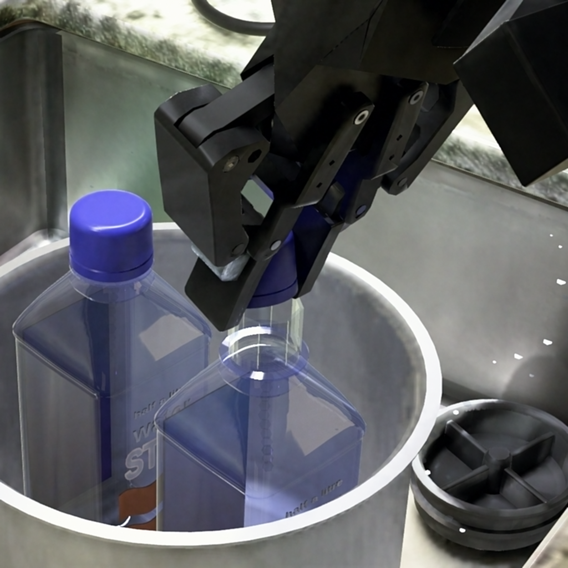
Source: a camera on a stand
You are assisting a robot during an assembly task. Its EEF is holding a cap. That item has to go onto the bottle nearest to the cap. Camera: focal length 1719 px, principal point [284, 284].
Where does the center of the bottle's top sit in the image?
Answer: [266, 303]
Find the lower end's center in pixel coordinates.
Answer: [252, 291]
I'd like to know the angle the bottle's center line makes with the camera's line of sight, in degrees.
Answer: 54.2
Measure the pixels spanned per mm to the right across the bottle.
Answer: 2.9
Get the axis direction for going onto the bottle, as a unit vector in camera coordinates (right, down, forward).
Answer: [-0.04, 0.82, 0.58]
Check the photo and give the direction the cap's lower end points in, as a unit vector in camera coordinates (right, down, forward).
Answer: [0.05, 0.93, 0.36]
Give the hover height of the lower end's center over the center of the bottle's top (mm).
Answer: 6
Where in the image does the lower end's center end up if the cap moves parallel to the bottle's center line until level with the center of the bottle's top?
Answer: [251, 306]
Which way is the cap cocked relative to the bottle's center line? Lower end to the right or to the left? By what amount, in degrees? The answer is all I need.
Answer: 5.8° right
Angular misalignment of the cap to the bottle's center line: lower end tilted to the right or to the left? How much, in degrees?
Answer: 5.8° right
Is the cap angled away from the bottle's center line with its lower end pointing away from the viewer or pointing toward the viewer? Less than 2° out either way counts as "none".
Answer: toward
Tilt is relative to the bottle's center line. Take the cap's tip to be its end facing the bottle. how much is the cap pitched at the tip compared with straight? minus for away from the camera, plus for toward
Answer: +14.1°
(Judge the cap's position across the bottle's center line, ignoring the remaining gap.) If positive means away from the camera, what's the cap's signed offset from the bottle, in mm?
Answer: -2 mm
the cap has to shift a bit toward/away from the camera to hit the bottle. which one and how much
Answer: away, 2 mm
